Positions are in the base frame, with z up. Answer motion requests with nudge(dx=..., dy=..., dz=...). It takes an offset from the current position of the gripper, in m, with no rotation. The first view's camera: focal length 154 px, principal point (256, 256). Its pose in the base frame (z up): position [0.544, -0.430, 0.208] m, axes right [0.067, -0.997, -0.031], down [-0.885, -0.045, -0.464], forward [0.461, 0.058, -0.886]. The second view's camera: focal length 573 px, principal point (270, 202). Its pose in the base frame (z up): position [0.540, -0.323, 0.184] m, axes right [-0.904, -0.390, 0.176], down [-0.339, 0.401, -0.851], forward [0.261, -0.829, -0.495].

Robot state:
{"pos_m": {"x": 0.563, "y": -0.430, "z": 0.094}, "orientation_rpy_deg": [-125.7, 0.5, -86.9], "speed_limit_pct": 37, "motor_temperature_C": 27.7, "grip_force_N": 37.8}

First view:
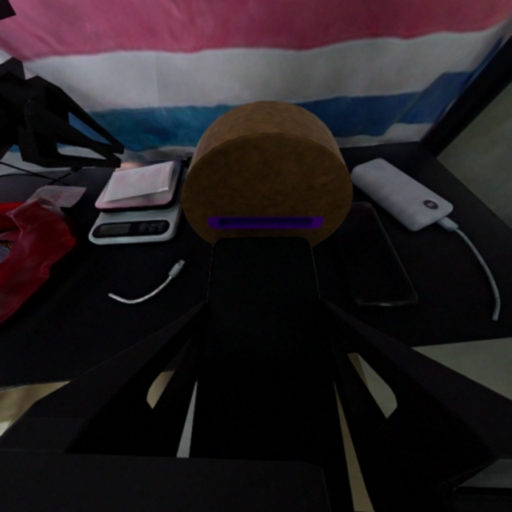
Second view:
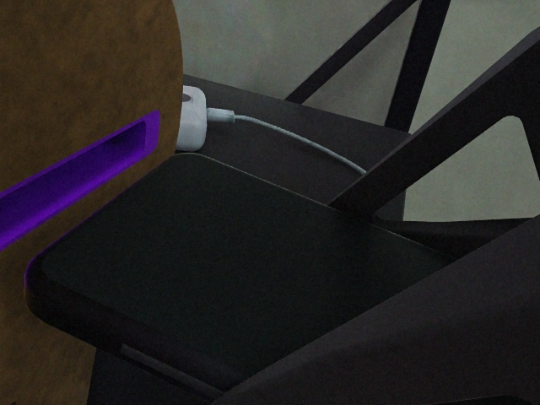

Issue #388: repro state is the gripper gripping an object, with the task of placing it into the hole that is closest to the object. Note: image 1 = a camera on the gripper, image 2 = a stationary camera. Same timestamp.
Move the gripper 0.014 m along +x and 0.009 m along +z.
nudge(dx=0.014, dy=0.000, dz=0.009)

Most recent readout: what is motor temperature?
27.7 C
